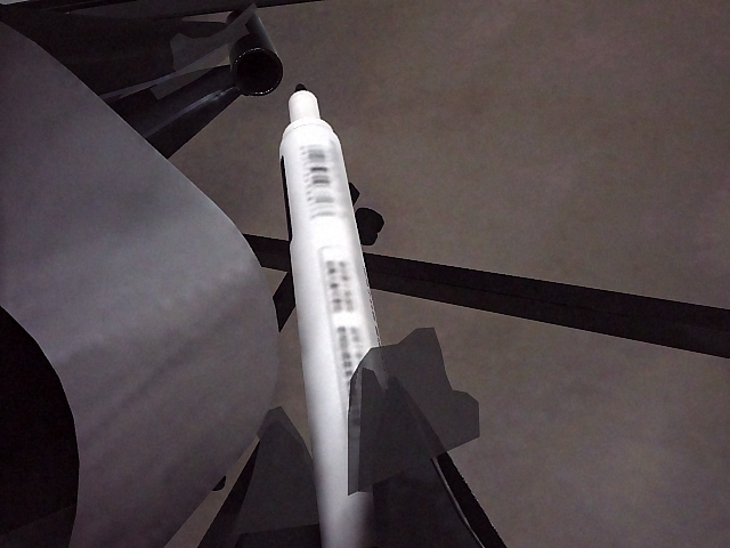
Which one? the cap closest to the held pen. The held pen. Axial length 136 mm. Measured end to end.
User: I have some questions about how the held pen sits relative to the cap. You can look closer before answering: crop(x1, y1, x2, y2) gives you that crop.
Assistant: crop(230, 0, 400, 170)
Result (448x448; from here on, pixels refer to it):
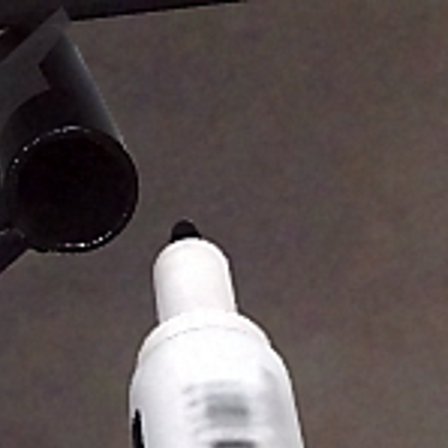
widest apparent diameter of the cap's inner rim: 111 px
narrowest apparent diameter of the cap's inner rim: 104 px
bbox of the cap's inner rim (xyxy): [16, 138, 127, 243]
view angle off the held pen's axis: 34.3 deg

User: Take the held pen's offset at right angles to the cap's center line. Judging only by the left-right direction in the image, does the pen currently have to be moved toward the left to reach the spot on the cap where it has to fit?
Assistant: Yes
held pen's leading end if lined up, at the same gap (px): (91, 250)
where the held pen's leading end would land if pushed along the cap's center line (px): (159, 167)
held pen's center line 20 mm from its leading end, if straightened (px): (220, 312)
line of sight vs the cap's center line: 23.9 deg
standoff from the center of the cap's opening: 14.6 mm
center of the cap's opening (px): (72, 192)
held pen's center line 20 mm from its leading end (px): (202, 346)

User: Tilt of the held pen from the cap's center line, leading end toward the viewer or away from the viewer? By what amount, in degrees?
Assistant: toward, 8.2 deg

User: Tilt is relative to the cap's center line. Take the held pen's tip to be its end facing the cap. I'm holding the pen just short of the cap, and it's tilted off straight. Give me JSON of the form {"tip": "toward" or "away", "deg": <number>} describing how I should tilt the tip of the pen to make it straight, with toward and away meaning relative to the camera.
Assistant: {"tip": "away", "deg": 8.2}
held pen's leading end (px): (183, 224)
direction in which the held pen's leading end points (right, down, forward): [-0.14, -0.73, 0.67]

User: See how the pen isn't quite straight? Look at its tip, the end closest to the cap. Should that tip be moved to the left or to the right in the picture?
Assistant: Left
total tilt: 11.2 deg
